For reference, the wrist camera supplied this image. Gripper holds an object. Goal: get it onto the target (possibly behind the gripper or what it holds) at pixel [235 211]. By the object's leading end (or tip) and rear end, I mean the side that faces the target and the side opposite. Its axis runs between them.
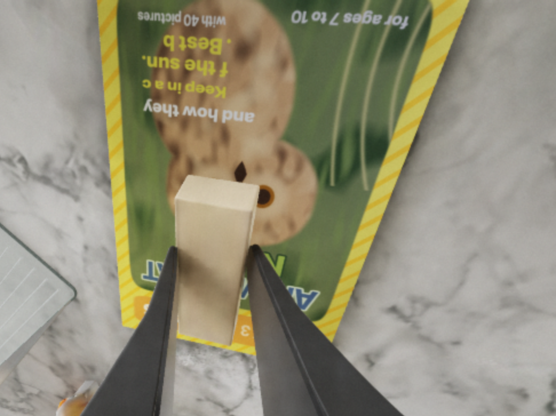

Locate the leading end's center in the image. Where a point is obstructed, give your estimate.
x=216, y=259
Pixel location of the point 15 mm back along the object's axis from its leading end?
x=207, y=284
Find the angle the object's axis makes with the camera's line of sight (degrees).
43°
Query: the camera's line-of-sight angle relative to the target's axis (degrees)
24°
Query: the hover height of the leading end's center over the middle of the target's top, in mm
37.0 mm
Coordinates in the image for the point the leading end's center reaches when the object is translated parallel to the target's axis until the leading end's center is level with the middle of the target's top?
x=230, y=221
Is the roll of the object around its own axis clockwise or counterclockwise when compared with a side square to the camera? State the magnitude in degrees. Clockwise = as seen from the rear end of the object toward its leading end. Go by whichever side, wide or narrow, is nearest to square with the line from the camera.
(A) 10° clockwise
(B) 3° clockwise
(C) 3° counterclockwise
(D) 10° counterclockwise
D
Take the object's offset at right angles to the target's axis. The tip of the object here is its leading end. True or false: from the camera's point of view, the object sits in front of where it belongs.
False
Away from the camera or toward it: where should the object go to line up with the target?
Toward it
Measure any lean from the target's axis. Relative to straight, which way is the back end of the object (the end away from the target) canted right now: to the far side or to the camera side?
Far side
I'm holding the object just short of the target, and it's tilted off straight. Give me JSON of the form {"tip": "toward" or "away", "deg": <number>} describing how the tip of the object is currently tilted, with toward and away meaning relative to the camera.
{"tip": "toward", "deg": 11}
